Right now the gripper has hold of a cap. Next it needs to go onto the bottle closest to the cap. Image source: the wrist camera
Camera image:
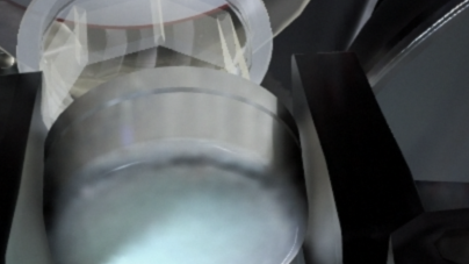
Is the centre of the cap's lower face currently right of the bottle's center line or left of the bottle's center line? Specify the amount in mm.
right, 1.9 mm
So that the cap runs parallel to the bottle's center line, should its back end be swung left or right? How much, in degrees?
right, 1°
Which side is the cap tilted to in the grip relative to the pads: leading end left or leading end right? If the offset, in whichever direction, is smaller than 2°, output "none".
none
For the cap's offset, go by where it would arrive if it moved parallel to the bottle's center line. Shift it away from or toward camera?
Toward
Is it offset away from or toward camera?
Away
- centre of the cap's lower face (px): (172, 157)
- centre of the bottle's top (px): (149, 116)
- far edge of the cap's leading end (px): (179, 236)
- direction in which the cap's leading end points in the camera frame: [-0.10, -0.74, 0.67]
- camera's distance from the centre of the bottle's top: 10.9 cm
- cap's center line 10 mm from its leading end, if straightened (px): (180, 230)
